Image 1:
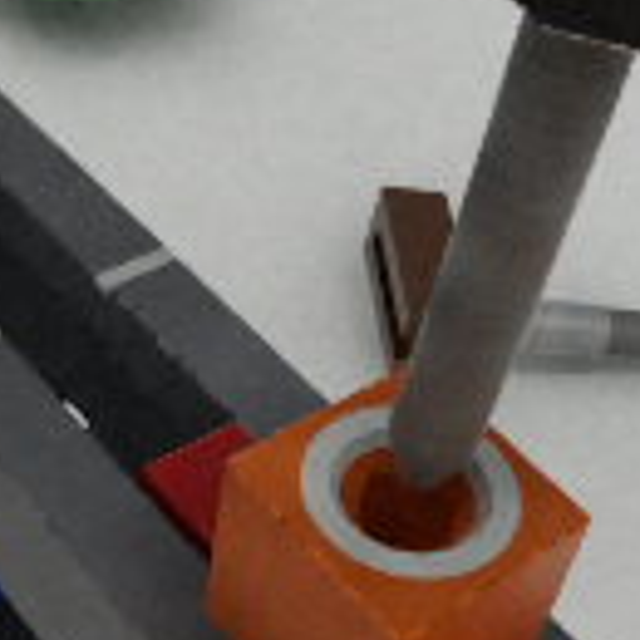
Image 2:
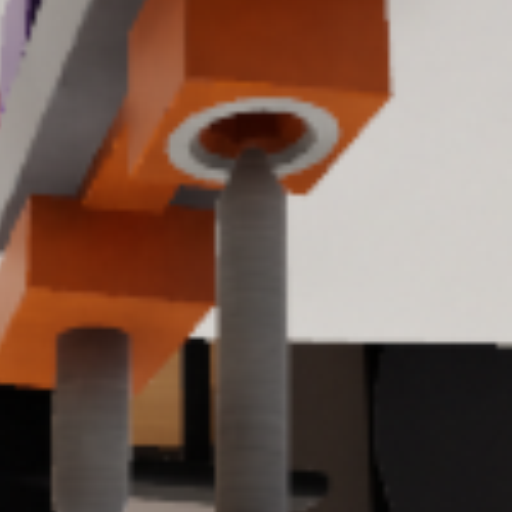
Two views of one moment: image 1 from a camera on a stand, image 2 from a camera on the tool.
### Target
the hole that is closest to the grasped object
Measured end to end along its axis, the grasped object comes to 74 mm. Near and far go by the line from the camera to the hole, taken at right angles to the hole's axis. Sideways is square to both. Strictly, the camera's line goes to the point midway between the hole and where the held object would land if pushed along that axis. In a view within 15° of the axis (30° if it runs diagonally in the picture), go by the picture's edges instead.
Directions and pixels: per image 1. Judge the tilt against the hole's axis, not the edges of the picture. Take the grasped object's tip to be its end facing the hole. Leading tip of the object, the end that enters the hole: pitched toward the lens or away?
Away
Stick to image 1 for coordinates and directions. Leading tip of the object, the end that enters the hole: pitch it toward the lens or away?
Toward the lens
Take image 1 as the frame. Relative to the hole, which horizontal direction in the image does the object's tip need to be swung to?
Right
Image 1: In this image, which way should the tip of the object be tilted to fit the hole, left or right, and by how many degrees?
Right, 3 degrees
